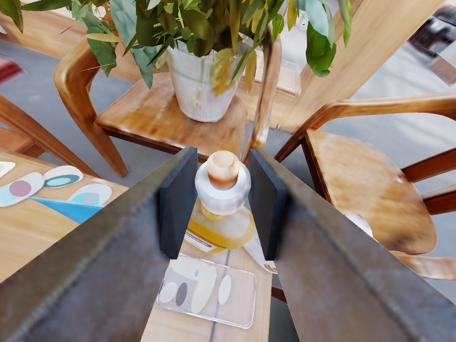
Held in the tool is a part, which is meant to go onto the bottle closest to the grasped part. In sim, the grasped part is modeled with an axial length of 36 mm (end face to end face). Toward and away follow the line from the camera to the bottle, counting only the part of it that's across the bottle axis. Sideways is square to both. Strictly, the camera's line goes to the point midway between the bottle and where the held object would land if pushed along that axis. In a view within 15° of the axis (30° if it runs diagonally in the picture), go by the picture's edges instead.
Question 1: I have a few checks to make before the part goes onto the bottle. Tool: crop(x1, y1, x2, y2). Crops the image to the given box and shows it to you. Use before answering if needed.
crop(170, 120, 270, 220)
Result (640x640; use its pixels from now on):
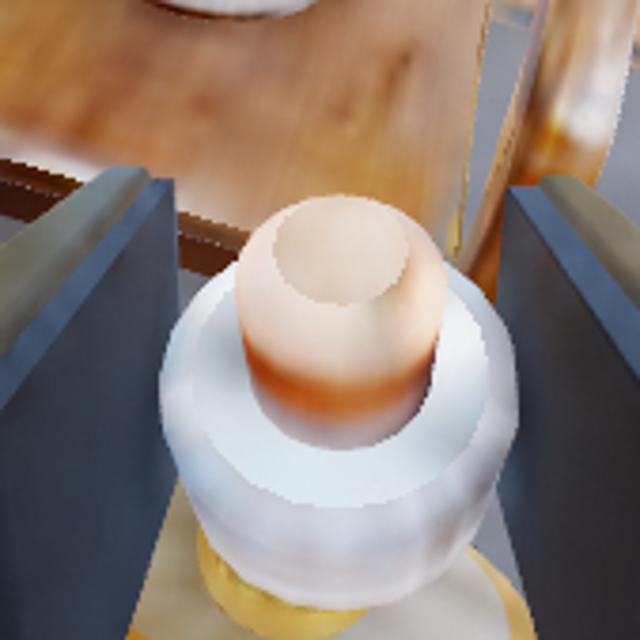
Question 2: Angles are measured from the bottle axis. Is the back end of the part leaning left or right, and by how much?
Left, 10°
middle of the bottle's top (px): [314, 501]
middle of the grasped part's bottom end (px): [341, 456]
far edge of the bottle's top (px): [356, 412]
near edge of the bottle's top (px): [267, 602]
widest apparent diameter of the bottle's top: 220 px
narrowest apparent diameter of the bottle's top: 206 px
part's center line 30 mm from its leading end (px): [340, 296]
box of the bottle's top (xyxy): [204, 402, 420, 612]
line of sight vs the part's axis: 23°
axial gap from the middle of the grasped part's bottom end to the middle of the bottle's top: 15 mm
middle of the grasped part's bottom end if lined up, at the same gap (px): [336, 453]
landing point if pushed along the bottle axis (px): [318, 504]
